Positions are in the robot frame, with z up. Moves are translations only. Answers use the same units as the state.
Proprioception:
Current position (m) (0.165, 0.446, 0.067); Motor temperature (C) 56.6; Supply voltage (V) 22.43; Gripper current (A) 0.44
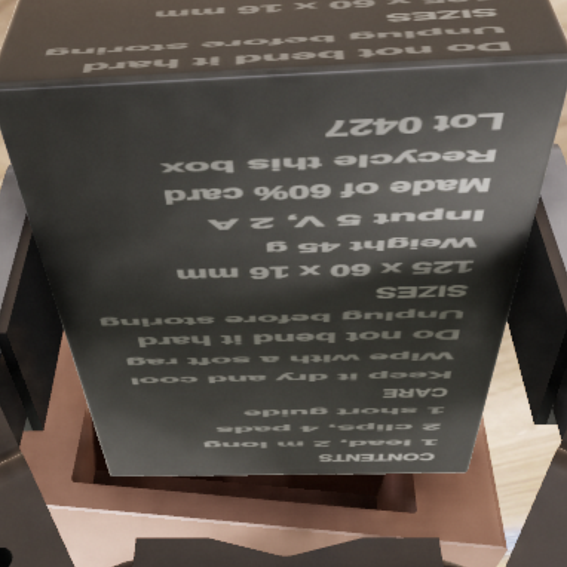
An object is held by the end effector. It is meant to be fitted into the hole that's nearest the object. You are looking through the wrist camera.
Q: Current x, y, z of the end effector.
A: (0.165, 0.446, 0.067)
